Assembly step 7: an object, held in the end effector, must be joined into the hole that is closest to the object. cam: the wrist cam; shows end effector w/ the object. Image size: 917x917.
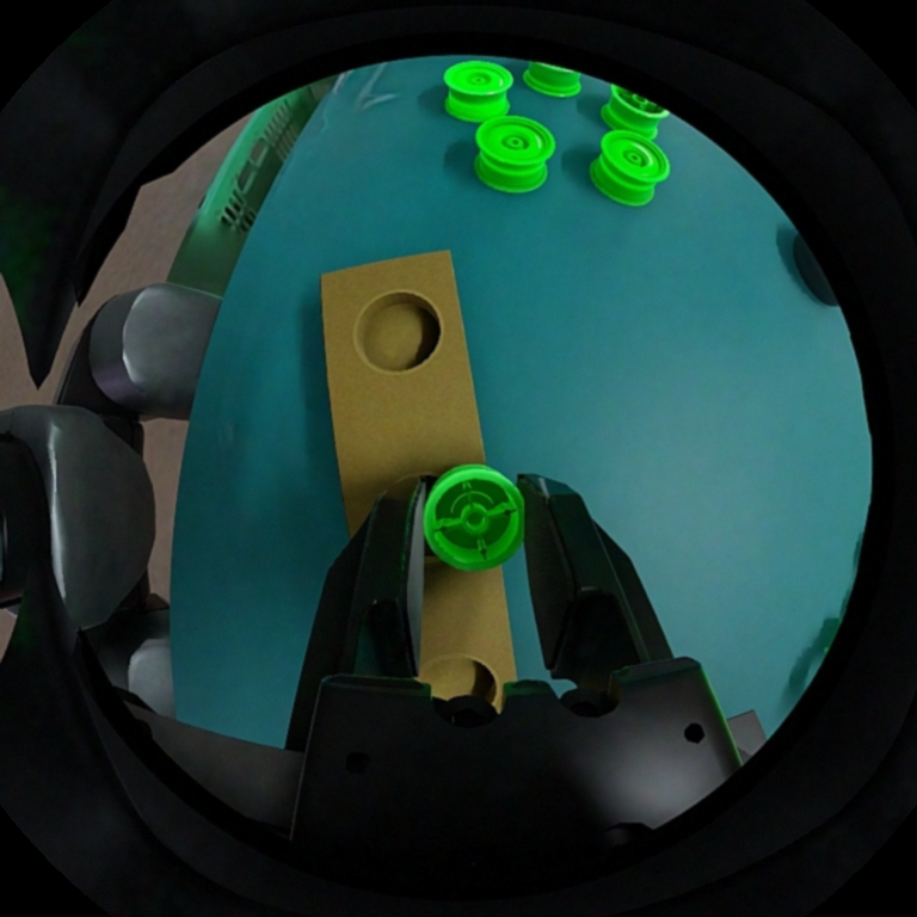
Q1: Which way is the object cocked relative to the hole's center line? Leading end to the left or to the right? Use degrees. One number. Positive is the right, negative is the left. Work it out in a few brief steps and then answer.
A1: Leading end at (472, 509)
10 mm back along its center line: (474, 516)
If it were straight, that would be at (473, 513)
The difference has a component of 0.8 px to the right
At about 3.79 px/mm, that's 0.8 / 3.79 = 0.2 mm
Its back end leans asin(0.2 / 10) = 1° that way, so its leading end points to the left
=> -1
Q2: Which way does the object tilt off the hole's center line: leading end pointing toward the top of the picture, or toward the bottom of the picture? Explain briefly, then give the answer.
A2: Leading end at (472, 509)
10 mm back along its center line: (474, 516)
If it were straight, that would be at (473, 513)
The difference has a component of 3.1 px toward the bottom of the picture
At about 3.76 px/mm, that's 3.1 / 3.76 = 0.8 mm
Its back end leans asin(0.8 / 10) = 5° that way, so its leading end points toward the top of the picture
=> Up
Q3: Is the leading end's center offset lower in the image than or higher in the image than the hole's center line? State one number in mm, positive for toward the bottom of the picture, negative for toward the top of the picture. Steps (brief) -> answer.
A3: Leading end at (472, 509), hole at (425, 520)
Gap along the axis ≈ 5.6 mm
Pushed straight in, it lands at (471, 507)
Its miss has a component of 12.4 px toward the top of the picture
Scale that way ≈ 3.27 px/mm
Offset = 12.4 / 3.27 = 3.8 mm
=> -3.8
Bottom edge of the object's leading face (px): (472, 553)
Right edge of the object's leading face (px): (517, 509)
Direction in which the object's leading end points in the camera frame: [-0.02, -0.06, 1.00]
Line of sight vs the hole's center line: 9 deg
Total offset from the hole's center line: 14.6 mm
